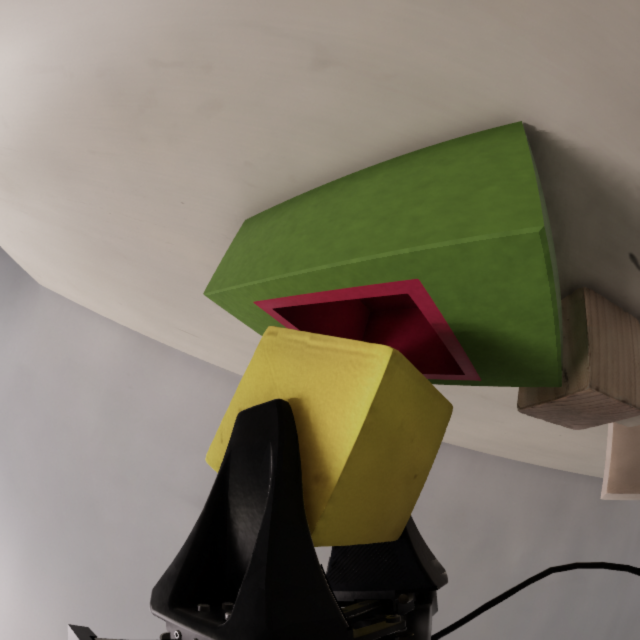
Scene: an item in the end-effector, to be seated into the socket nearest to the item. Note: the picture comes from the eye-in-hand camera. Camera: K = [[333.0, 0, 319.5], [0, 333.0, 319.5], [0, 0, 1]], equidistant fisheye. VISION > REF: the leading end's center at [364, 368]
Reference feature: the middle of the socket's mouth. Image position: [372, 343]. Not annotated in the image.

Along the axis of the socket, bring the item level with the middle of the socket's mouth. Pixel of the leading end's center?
[371, 345]
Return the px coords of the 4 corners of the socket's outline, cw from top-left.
[271, 308], [407, 292], [465, 375], [352, 370]
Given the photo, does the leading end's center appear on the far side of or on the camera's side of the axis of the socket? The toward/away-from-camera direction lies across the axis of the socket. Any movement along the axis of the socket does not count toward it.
far side
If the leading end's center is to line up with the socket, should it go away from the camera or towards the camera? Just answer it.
towards
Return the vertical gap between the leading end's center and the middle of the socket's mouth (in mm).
10.0 mm
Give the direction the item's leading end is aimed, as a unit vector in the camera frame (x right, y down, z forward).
[0.40, -0.87, 0.28]
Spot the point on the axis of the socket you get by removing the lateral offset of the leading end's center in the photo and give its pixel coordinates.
[365, 365]
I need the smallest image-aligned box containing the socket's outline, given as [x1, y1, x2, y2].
[271, 292, 465, 375]
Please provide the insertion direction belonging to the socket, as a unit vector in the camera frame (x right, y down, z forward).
[0.31, -0.86, 0.41]
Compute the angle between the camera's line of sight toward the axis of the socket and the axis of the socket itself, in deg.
67°
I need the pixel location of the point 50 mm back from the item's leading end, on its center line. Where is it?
[313, 484]
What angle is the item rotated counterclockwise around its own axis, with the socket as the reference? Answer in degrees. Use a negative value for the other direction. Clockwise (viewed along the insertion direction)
-1
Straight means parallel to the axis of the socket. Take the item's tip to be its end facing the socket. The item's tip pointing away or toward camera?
toward
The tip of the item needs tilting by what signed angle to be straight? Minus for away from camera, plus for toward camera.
-7°
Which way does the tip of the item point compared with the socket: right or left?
Right
